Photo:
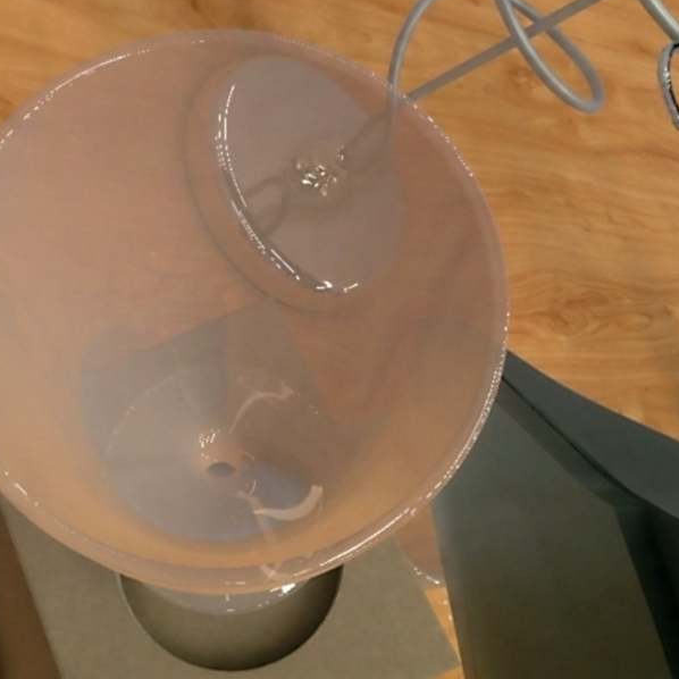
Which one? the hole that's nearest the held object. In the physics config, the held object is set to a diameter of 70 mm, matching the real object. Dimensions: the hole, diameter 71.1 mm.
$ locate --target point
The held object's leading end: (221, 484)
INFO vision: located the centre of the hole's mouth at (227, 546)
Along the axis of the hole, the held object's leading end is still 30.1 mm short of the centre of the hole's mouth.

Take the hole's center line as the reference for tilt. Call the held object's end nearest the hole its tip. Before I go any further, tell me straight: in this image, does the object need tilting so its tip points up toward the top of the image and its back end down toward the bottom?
No
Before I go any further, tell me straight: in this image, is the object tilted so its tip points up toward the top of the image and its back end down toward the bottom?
Yes
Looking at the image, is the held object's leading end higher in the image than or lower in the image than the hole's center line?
Higher
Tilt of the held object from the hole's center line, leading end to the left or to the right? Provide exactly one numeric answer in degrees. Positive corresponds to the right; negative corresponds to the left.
-0.6
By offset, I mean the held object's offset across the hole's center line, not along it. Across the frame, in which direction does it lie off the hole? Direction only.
left
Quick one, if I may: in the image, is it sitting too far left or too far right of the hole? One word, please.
left
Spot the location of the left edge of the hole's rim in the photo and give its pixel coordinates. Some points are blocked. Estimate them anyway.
(112, 547)
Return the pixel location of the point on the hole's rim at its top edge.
(224, 432)
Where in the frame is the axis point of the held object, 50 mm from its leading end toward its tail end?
(220, 465)
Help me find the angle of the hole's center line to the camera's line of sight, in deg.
6.8°
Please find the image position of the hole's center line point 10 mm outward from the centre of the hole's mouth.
(227, 542)
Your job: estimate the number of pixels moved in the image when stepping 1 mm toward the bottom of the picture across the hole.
3.4
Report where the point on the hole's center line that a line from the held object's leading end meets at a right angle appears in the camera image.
(226, 533)
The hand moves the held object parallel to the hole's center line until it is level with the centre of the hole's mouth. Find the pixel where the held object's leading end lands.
(223, 501)
